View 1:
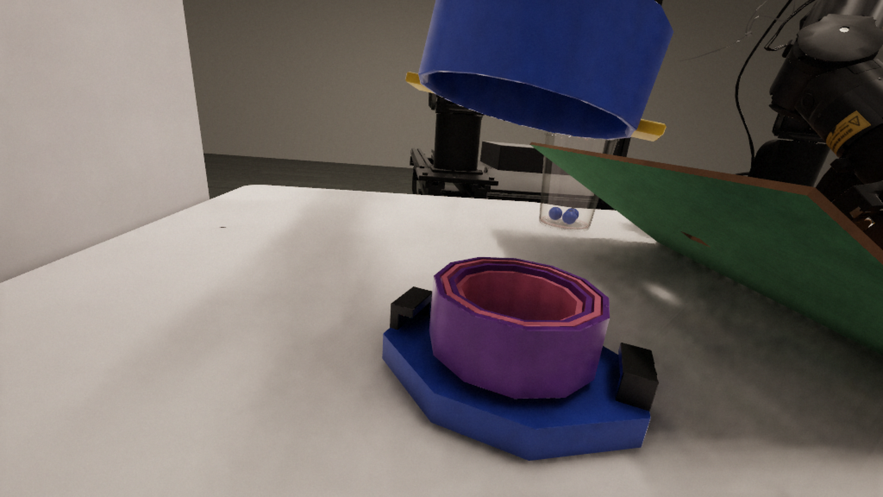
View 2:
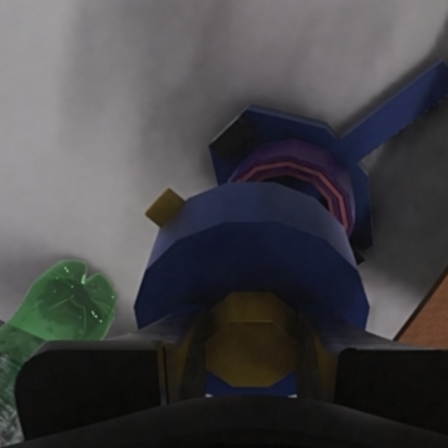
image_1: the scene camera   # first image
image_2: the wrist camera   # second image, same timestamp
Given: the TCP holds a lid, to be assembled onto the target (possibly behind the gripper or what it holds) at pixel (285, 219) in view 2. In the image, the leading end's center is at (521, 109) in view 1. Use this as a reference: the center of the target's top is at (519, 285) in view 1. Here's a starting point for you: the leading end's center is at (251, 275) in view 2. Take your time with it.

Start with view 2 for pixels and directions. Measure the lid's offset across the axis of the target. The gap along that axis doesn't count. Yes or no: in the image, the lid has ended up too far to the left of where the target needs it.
Yes

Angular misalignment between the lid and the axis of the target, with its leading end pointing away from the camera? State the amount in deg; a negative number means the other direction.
3.3

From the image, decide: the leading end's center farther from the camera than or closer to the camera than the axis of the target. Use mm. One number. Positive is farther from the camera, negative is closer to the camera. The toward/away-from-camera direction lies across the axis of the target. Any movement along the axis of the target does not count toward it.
-8

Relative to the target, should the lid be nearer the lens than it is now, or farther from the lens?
Farther

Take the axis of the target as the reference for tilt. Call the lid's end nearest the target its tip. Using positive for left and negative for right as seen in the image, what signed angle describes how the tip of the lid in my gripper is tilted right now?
11.0°

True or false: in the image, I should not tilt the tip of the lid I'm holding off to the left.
True

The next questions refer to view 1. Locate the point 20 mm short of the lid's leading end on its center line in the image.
(541, 45)

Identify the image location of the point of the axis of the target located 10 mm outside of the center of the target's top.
(523, 260)

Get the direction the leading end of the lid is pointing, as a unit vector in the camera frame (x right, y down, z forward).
[-0.26, 0.94, 0.22]

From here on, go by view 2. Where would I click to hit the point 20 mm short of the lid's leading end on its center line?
(251, 312)

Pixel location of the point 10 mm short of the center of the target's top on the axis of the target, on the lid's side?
(282, 230)

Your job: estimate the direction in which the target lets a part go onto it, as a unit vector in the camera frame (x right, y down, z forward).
[0.23, -0.58, 0.78]

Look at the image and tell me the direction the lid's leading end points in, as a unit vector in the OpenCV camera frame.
[0.03, -0.59, 0.81]

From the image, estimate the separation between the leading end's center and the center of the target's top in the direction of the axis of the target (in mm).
60

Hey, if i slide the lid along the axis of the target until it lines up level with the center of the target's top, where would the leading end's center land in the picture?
(278, 201)

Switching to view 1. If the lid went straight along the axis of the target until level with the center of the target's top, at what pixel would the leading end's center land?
(498, 276)

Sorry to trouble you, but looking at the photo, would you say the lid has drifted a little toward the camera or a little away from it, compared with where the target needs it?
away

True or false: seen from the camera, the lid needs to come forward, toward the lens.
True
